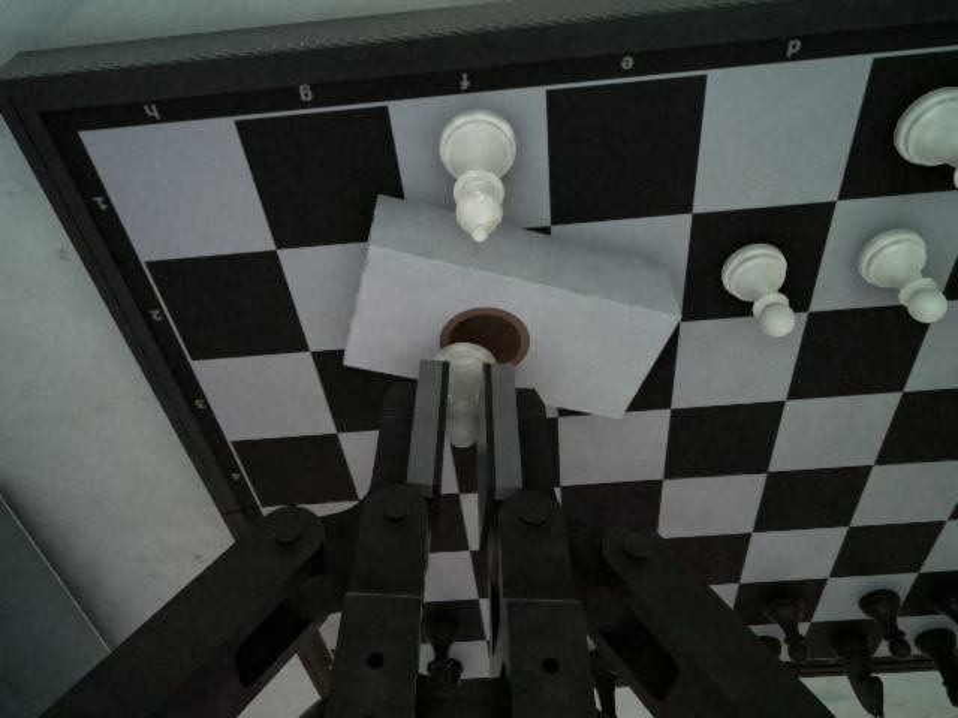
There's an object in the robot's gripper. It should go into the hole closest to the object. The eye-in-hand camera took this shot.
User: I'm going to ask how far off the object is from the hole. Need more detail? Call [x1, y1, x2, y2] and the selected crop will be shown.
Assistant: [380, 290, 570, 480]
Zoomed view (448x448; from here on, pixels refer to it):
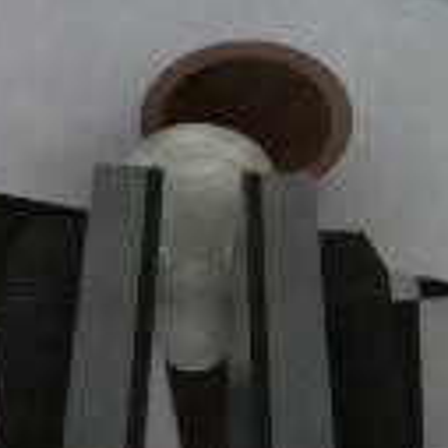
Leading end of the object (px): (198, 177)
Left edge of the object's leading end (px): (122, 177)
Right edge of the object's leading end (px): (275, 177)
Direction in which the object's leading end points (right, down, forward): [0.01, -0.67, 0.75]
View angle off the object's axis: 42 degrees
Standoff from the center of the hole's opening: 2.5 mm
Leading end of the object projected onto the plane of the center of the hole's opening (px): (199, 161)

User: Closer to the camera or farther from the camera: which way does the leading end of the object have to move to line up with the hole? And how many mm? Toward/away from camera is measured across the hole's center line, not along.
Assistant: Closer, 5.3 mm

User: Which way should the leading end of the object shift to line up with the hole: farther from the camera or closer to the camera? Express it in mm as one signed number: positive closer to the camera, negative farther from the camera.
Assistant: 5.3

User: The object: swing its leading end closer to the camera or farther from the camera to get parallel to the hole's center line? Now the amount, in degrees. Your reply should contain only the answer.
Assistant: Closer, 1 degree
